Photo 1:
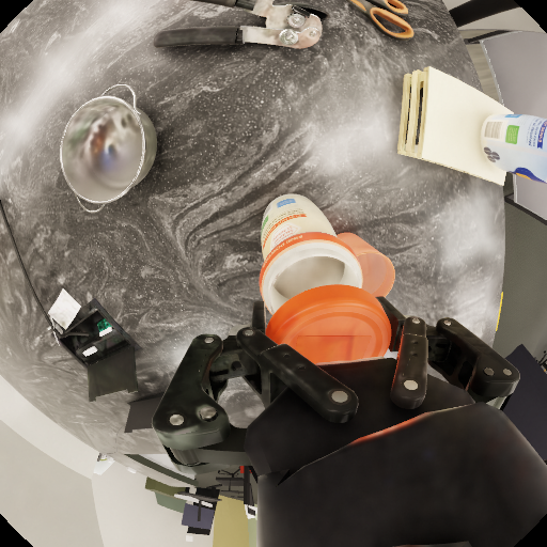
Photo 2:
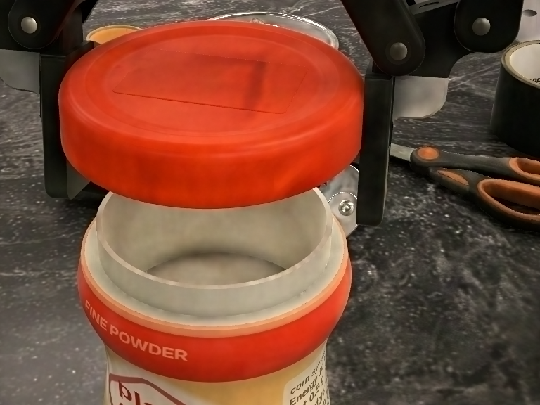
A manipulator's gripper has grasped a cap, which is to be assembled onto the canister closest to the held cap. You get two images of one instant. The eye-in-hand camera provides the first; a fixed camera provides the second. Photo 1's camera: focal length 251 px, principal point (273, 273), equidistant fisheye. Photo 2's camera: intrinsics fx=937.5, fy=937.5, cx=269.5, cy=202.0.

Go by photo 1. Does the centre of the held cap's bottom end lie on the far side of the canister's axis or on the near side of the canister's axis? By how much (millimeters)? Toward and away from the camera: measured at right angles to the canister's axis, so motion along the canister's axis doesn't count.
8.0 mm to the far side
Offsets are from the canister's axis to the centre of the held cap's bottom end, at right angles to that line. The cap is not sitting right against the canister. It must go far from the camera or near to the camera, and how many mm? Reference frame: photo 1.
Near to the camera, by 8.0 mm.
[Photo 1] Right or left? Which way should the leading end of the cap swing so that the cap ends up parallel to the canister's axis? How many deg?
1° left
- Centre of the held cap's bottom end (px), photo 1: (327, 337)
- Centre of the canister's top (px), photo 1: (316, 296)
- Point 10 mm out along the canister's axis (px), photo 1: (318, 305)
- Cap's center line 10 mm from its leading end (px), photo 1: (330, 349)
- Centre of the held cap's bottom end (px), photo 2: (213, 127)
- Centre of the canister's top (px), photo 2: (214, 214)
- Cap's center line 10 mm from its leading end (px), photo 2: (212, 90)
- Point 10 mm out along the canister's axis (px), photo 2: (214, 182)
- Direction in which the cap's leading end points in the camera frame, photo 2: [-0.01, 0.84, 0.54]
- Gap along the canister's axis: 31.2 mm
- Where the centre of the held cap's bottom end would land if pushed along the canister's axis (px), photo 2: (214, 231)
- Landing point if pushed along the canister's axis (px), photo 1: (317, 306)
